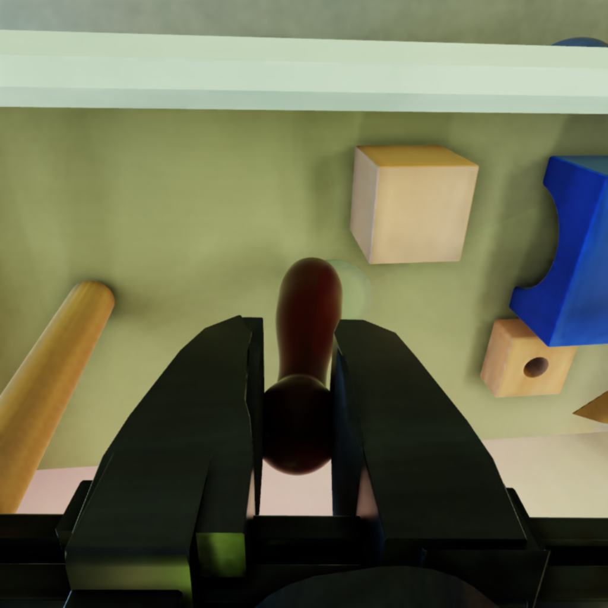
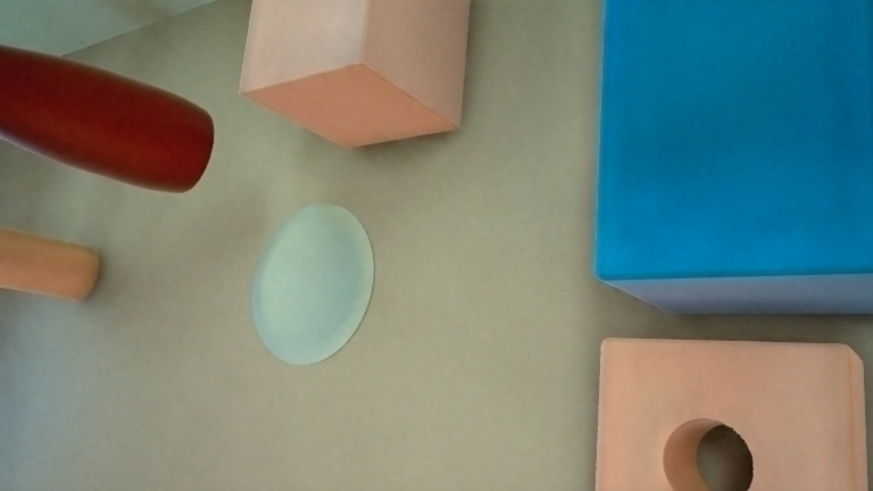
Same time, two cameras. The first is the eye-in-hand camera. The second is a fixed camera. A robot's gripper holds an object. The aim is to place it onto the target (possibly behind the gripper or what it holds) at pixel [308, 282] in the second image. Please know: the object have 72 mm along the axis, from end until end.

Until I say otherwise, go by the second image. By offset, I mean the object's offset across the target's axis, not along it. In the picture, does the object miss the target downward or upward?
It misses upward in the picture.

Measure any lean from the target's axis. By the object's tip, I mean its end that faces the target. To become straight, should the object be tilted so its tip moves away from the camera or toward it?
It should be tilted so its tip moves away from the camera.

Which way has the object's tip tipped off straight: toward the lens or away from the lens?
Toward the lens, by 9°.

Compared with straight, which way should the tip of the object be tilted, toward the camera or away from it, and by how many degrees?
Away from the camera, 9°

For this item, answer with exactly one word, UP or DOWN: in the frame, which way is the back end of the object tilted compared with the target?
DOWN

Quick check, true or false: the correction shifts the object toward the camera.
True

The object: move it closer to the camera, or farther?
Closer
